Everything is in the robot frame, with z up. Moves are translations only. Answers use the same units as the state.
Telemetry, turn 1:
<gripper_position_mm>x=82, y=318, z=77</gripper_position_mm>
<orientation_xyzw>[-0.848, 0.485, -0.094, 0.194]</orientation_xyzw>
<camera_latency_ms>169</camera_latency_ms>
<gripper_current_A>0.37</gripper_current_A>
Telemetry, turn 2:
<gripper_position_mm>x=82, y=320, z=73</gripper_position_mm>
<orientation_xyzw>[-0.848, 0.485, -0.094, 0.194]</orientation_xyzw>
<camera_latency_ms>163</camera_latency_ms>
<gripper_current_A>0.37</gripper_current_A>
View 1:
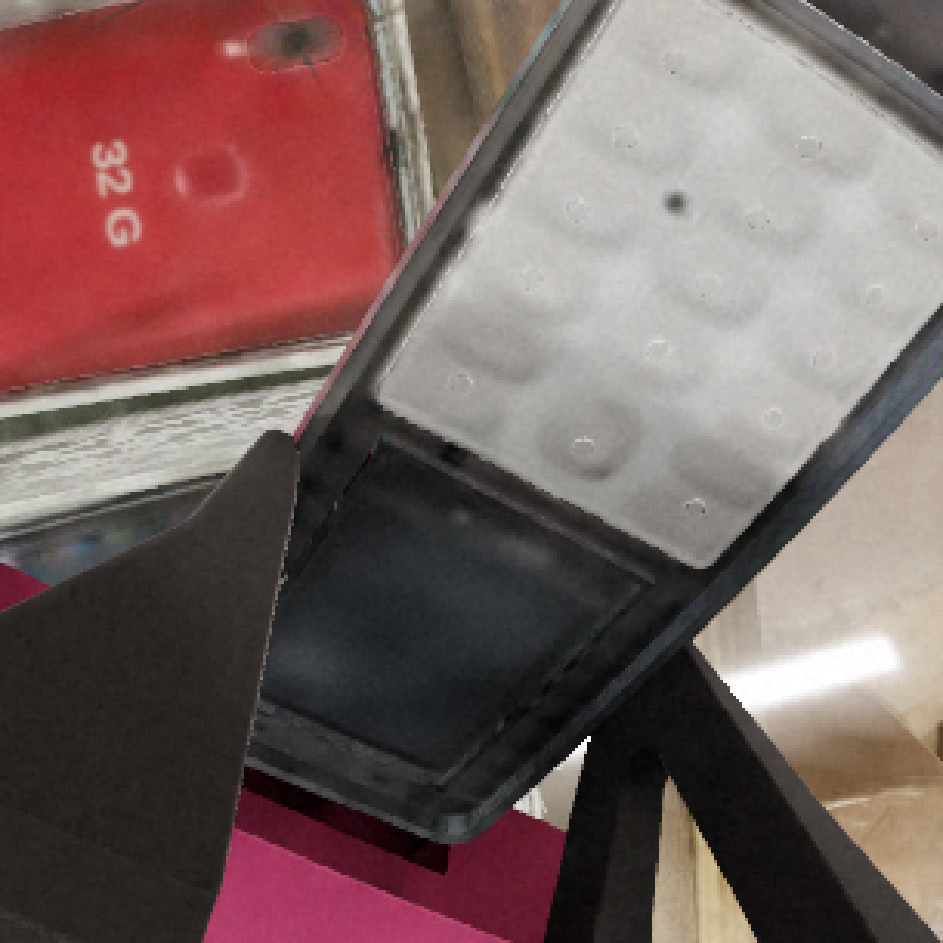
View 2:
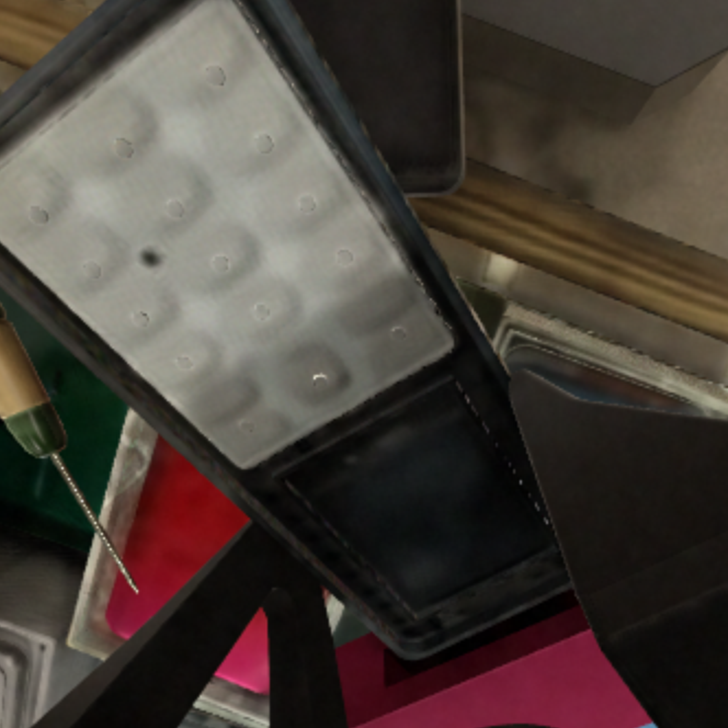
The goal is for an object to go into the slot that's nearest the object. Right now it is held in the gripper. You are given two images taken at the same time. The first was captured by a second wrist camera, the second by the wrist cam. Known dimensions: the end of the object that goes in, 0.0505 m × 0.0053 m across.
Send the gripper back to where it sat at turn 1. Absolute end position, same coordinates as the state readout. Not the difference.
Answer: x=82, y=318, z=77
